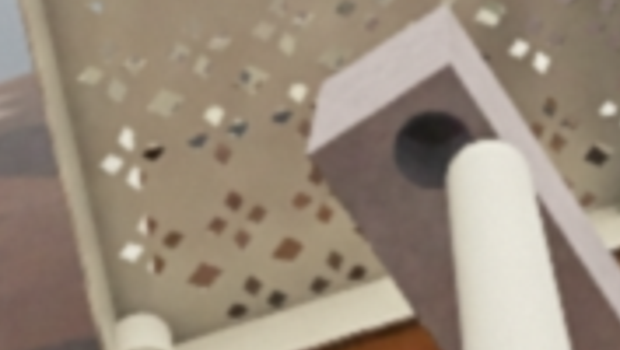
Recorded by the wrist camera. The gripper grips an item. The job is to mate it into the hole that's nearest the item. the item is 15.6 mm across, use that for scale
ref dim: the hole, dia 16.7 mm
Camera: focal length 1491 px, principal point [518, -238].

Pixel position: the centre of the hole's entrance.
[433, 150]
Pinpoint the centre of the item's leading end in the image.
[488, 179]
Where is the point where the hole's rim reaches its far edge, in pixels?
[437, 189]
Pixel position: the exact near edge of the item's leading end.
[485, 139]
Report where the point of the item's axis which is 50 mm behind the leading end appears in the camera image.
[511, 320]
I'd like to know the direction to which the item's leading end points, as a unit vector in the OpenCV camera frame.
[-0.09, -0.16, 0.98]
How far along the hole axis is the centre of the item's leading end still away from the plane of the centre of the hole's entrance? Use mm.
35 mm
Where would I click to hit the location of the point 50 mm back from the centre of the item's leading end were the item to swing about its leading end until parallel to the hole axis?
[503, 294]
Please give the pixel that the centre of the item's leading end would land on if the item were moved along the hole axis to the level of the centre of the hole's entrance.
[480, 121]
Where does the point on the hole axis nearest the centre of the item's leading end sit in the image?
[435, 212]
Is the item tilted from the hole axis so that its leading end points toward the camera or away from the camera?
Toward
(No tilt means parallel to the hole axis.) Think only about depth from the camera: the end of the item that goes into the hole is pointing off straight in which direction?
Toward the camera
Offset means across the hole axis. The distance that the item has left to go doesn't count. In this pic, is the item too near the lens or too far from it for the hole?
Too near
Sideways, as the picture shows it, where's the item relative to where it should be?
Too far right
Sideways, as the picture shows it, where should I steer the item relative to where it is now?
Further left
